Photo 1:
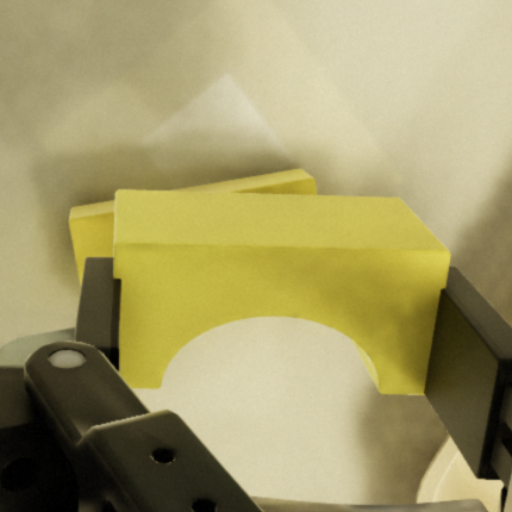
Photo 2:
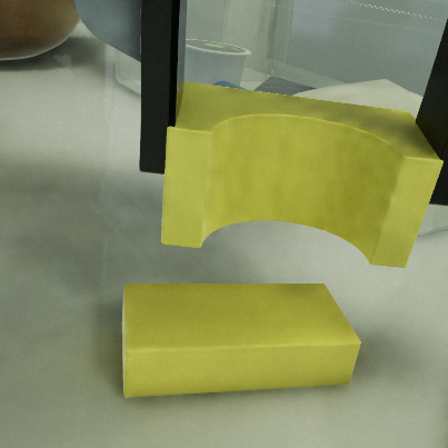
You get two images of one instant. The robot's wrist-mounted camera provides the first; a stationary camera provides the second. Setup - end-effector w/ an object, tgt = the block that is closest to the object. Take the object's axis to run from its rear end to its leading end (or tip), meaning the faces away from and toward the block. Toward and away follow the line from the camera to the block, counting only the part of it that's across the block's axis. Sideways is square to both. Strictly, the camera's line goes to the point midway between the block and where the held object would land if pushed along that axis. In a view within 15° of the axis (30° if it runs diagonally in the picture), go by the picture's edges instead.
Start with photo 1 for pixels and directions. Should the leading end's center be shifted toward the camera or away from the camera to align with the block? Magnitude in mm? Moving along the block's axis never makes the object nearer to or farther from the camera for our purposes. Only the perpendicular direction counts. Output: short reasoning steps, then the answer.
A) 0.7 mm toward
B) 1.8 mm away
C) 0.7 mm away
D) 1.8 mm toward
Photo 1: leading end at (253, 257), block at (201, 257)
Photo 2: leading end at (283, 224), block at (240, 311)
Let g be the gap along the axis, d the offset away from photo 1's camera, and s the offset to the right in photo 1
s ≈ 10.3 mm
In photo 1 it looks 4.3 mm out along the axis: 0.29 g + 0.95 d - 0.08 s = 4.3
In photo 2 it looks 23.8 mm out along the axis: 0.83 g - 0.46 d + 0.32 s = 23.8
Solving: g = 23.7 mm, d = -1.8 mm
Answer: B
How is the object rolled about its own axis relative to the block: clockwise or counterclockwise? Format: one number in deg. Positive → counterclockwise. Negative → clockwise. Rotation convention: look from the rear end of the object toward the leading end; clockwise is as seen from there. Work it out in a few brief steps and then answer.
Across its leading end, its midline runs from (113, 253) to (392, 261)
Matched to the block, that would run from (115, 279) to (393, 235)
So it's rolled about 11° clockwise
Answer: -11
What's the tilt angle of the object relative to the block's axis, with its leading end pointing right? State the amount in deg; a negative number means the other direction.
5
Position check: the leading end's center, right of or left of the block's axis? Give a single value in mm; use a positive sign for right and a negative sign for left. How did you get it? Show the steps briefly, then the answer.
Leading end at (253, 257), block at (201, 257)
Gap along the axis ≈ 23.7 mm
Pushed straight on, it lands at (236, 231)
Its miss has a component of 43.4 px right
Scale that way ≈ 4.2 px/mm
Offset = 43.4 / 4.2 = 10.3 mm
Answer: 10.3
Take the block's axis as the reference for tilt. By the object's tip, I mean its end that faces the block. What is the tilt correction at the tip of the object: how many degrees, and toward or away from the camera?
6° away from the camera
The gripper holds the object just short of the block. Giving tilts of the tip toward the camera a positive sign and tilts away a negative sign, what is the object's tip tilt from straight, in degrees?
+6°
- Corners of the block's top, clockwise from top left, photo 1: (66, 219), (316, 176), (331, 294), (88, 336)
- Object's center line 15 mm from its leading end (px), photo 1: (264, 287)
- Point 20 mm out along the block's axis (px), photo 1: (211, 282)
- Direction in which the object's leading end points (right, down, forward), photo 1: [-0.02, -0.31, 0.95]
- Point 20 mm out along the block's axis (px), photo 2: (251, 245)
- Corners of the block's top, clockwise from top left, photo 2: (122, 281), (325, 281), (363, 342), (125, 351)
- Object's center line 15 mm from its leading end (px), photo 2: (293, 173)
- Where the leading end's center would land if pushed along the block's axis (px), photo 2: (268, 300)
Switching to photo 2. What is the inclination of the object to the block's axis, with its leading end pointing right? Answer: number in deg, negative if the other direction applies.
0
